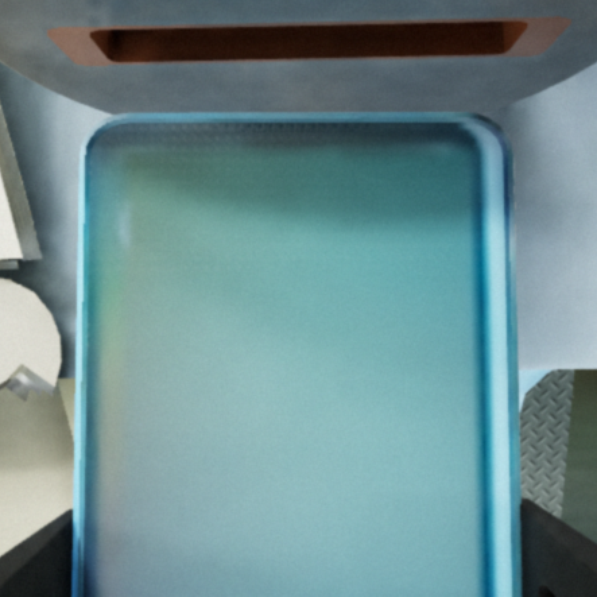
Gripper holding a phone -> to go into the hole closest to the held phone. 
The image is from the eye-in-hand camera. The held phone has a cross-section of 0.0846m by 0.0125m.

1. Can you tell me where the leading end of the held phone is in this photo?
(297, 119)
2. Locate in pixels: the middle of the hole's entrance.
(308, 43)
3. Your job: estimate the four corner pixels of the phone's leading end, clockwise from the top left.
(99, 109), (493, 108), (473, 128), (120, 129)
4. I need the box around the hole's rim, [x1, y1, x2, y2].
[84, 20, 532, 62]
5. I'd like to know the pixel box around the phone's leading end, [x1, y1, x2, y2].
[99, 108, 493, 129]
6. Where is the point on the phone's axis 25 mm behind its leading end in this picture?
(297, 242)
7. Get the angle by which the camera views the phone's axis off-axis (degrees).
71
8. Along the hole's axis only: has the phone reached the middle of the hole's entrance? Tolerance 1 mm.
No
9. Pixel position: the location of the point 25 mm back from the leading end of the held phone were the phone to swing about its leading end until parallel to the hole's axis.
(299, 241)
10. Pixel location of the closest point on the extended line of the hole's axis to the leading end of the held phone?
(309, 118)
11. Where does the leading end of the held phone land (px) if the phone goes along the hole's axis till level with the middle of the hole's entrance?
(295, 44)
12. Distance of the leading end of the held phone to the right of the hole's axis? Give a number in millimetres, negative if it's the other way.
-3
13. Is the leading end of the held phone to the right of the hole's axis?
No
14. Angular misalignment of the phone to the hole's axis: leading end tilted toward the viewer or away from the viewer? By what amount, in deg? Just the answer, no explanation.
1 degree toward
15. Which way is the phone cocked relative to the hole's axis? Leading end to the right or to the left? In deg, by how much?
1 degree right
